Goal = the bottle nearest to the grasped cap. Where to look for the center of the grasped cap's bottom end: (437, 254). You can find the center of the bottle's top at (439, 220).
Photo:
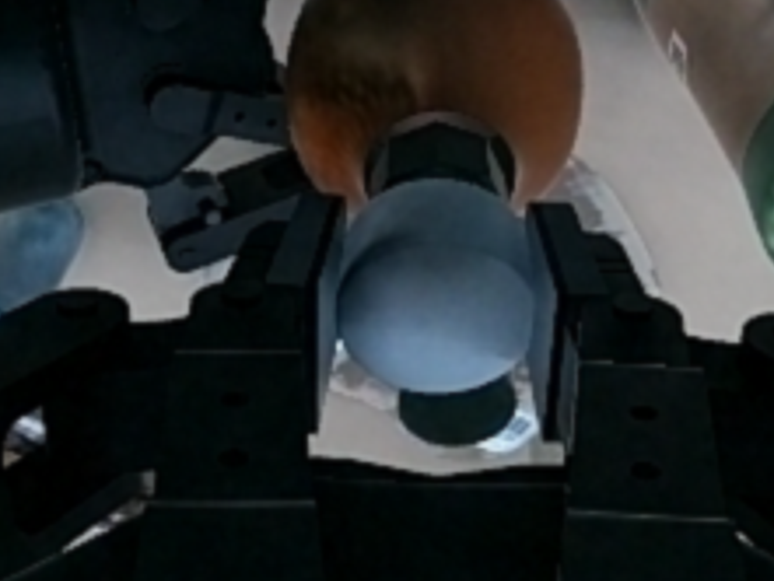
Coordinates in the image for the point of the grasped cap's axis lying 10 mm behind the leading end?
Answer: (436, 293)
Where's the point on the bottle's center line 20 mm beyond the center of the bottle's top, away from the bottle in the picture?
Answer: (443, 293)
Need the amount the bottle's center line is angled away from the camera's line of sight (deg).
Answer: 35°
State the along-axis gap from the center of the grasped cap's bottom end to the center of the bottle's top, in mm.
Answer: 13.6 mm
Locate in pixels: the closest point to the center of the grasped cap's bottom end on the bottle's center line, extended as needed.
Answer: (442, 268)
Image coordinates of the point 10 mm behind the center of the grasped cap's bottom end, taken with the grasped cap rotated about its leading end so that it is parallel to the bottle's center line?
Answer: (439, 293)
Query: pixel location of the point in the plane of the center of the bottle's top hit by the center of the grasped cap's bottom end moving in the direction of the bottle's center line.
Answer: (434, 206)
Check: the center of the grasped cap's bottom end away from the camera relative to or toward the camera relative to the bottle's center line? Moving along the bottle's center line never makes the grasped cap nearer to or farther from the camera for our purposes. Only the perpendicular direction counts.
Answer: toward
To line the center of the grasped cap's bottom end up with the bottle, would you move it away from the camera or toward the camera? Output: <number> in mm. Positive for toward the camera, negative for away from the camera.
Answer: -2.9
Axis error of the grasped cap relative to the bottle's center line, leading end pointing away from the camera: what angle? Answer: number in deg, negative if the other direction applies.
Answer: 0
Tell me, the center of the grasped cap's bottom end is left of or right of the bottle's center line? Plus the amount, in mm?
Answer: left, 0.7 mm
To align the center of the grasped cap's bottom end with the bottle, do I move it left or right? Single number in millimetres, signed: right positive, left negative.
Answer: 0.7
